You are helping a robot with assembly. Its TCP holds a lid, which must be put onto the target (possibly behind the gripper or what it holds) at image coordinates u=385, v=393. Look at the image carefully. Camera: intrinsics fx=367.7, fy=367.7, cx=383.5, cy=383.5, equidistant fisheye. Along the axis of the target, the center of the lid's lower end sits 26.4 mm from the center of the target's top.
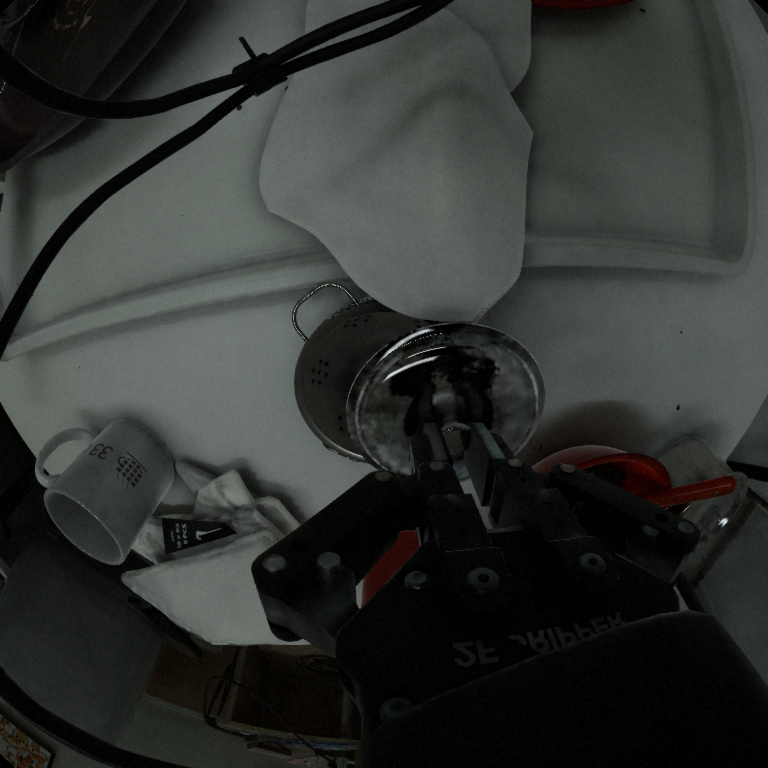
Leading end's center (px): [448, 416]
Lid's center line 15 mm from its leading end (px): [453, 436]
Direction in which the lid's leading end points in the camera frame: [-0.02, -0.54, 0.84]
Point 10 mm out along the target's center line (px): [384, 402]
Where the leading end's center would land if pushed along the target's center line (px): [442, 390]
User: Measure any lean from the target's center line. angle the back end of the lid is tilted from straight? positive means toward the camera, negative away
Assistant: -6°
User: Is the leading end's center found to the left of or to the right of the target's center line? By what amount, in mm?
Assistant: Right, 30.9 mm
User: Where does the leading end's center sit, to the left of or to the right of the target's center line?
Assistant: Right
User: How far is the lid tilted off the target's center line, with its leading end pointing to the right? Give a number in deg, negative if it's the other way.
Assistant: -2
